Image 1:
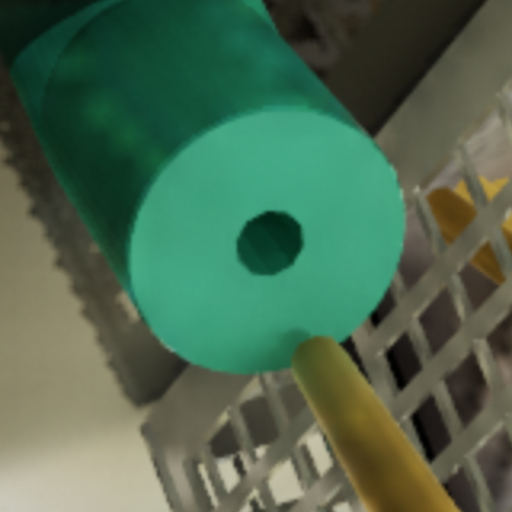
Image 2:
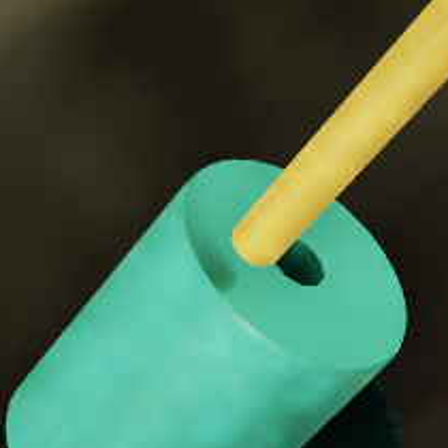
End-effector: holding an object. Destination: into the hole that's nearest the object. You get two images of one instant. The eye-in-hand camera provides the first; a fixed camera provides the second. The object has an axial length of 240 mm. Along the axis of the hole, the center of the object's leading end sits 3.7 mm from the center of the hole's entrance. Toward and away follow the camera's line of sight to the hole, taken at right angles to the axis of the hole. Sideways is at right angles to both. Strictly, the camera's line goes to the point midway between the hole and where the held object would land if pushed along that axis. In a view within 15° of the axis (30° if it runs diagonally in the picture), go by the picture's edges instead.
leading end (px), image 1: (316, 358)
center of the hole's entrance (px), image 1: (270, 243)
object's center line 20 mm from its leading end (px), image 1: (361, 430)
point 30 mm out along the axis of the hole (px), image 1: (379, 391)
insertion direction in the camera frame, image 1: [-0.43, -0.26, 0.86]
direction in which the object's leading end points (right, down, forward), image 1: [-0.33, -0.12, 0.94]
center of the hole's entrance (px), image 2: (296, 260)
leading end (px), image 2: (248, 251)
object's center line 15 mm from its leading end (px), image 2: (358, 129)
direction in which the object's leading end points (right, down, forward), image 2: [-0.55, 0.68, 0.49]
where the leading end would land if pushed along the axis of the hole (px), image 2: (225, 277)
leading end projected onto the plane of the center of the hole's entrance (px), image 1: (303, 341)
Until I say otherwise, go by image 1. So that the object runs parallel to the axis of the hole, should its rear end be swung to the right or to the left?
right
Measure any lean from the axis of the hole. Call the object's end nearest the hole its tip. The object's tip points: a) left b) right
b
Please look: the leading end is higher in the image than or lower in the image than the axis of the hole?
lower
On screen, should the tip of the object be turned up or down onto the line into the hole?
up
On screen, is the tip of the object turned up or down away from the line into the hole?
down
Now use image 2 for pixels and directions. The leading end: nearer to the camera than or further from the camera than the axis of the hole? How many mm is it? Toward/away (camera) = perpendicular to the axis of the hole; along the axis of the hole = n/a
9.4 mm nearer
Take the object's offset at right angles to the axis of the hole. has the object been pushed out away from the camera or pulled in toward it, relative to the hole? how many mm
pulled in toward the camera, 9.4 mm
